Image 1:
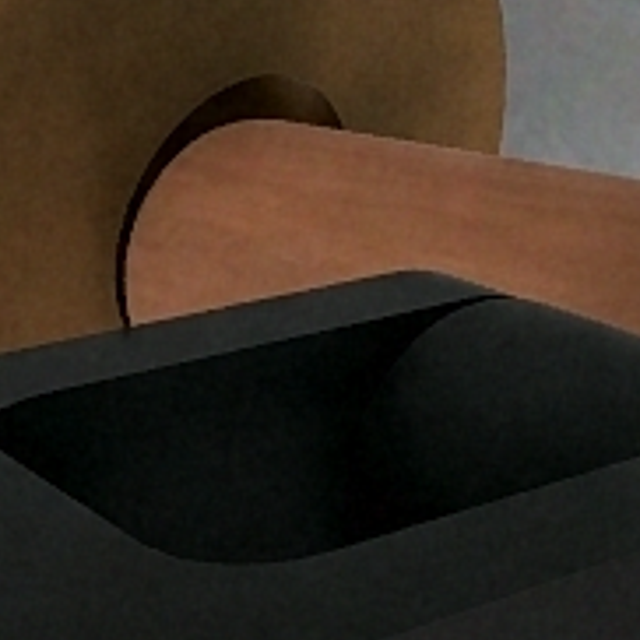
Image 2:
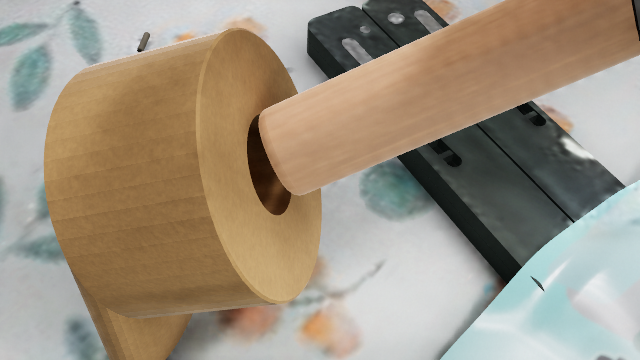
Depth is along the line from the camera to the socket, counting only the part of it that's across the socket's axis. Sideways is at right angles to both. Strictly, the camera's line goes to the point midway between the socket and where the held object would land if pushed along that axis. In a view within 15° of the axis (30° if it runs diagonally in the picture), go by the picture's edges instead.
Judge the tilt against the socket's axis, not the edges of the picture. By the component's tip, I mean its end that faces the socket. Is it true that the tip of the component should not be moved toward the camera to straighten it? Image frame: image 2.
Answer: Yes

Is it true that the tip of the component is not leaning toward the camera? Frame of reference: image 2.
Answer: No

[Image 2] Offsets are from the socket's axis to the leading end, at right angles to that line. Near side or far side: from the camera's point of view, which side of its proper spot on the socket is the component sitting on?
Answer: Near side

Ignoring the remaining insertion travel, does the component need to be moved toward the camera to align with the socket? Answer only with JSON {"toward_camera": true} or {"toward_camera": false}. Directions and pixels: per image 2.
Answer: {"toward_camera": false}

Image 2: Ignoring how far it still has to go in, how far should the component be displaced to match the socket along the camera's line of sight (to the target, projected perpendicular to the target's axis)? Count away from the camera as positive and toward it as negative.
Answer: +2 mm

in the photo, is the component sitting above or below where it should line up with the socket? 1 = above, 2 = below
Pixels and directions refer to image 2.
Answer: 1

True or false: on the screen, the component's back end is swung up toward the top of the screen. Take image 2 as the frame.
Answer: True

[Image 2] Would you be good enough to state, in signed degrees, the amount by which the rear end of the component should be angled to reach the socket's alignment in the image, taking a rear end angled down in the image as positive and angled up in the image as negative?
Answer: +13°
